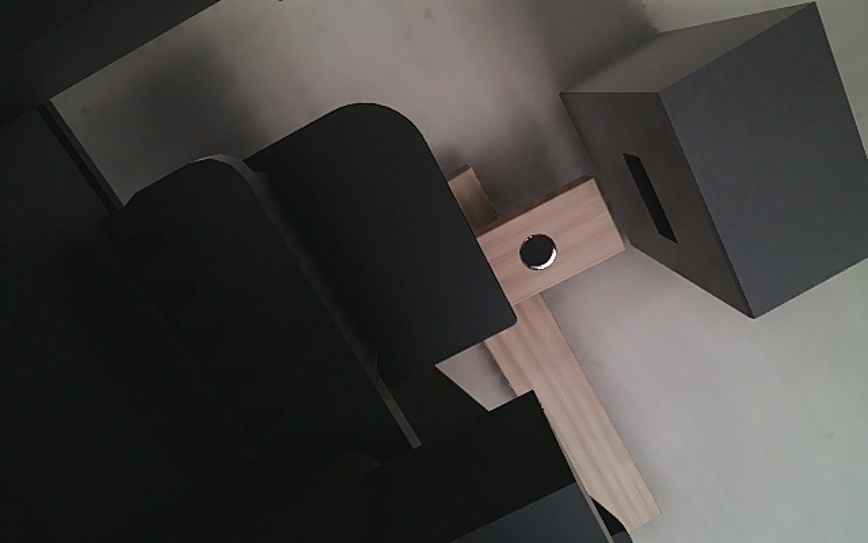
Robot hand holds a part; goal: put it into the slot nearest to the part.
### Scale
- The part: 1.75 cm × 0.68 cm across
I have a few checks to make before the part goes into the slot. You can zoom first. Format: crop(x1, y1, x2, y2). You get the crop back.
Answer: crop(480, 40, 750, 310)
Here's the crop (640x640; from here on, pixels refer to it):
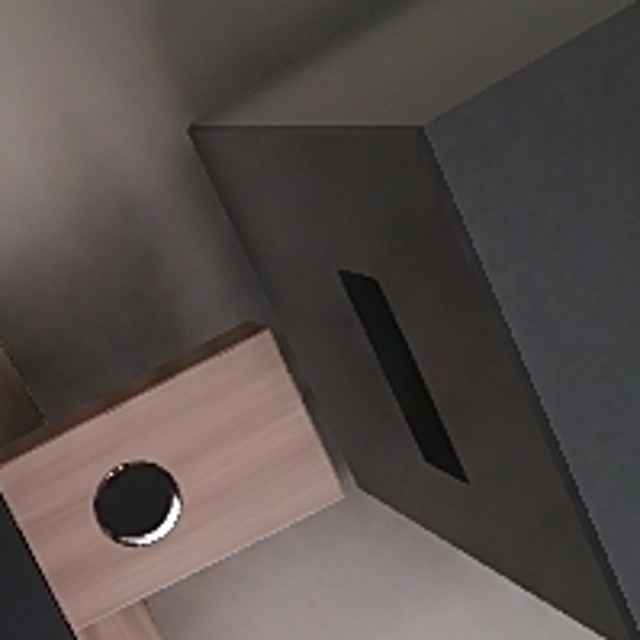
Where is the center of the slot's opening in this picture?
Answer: (403, 376)
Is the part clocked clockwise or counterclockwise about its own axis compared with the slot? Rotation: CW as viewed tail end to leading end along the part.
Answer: Counterclockwise
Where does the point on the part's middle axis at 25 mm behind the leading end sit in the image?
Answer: (53, 531)
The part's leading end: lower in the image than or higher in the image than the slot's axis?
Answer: Higher
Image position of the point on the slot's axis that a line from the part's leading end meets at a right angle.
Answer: (342, 410)
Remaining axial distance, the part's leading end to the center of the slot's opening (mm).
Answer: 5.6 mm
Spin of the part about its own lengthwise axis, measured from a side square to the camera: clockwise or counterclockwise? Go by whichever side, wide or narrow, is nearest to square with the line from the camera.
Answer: Clockwise
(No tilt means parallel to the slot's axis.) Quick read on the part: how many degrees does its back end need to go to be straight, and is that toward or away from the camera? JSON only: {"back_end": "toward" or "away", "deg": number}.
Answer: {"back_end": "toward", "deg": 2}
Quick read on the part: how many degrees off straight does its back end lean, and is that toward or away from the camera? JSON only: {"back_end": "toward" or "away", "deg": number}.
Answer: {"back_end": "away", "deg": 2}
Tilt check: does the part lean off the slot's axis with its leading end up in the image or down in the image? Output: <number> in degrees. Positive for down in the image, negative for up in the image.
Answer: 3
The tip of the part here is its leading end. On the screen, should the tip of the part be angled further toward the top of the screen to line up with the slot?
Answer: Yes
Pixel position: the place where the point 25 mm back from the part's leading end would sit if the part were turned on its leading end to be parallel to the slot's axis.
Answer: (60, 543)
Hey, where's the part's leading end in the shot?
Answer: (299, 406)
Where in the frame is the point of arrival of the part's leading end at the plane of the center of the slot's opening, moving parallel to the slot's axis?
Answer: (354, 375)
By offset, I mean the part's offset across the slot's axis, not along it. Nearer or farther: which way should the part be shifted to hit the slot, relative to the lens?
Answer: Nearer
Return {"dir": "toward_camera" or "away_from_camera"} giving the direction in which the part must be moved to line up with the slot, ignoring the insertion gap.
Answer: {"dir": "toward_camera"}
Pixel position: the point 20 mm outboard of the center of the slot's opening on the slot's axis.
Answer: (188, 497)
